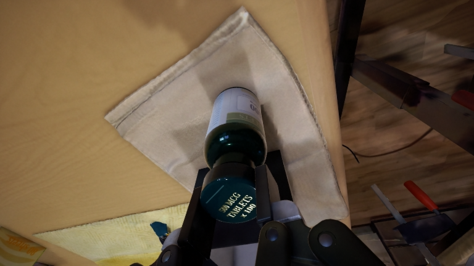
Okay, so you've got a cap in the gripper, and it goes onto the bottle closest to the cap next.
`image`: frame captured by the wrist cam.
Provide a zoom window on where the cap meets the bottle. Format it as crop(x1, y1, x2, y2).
crop(190, 130, 290, 230)
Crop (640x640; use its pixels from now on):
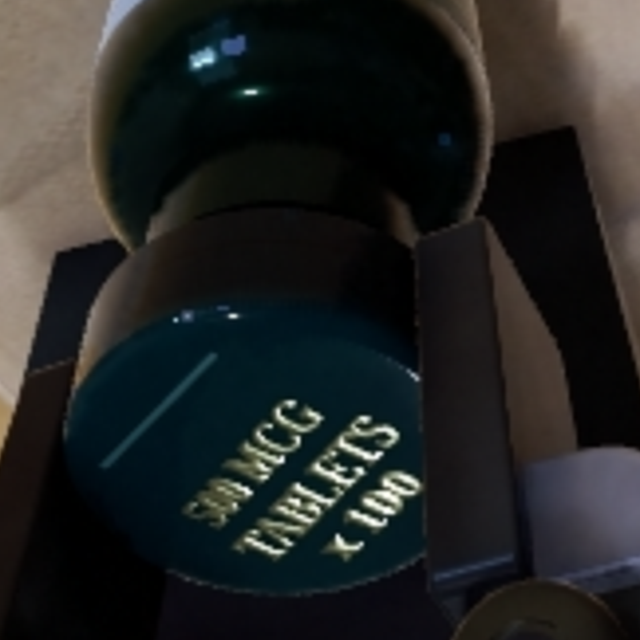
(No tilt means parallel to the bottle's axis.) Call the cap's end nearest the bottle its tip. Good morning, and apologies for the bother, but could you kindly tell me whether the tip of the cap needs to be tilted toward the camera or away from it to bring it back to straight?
Toward
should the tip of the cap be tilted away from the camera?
no
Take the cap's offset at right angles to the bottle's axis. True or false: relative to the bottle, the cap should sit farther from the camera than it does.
False
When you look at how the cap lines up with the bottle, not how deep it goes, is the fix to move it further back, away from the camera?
No
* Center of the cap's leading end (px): (279, 356)
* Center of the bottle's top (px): (281, 304)
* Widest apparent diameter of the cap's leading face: 388 px
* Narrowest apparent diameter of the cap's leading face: 280 px
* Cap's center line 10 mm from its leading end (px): (275, 434)
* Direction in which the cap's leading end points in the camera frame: [0.02, -0.49, 0.87]
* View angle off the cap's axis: 46°
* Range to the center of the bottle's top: 12.7 cm
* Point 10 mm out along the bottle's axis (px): (278, 383)
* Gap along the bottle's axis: 5.5 mm
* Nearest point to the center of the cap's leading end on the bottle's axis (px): (279, 345)
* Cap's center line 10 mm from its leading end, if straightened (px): (275, 441)
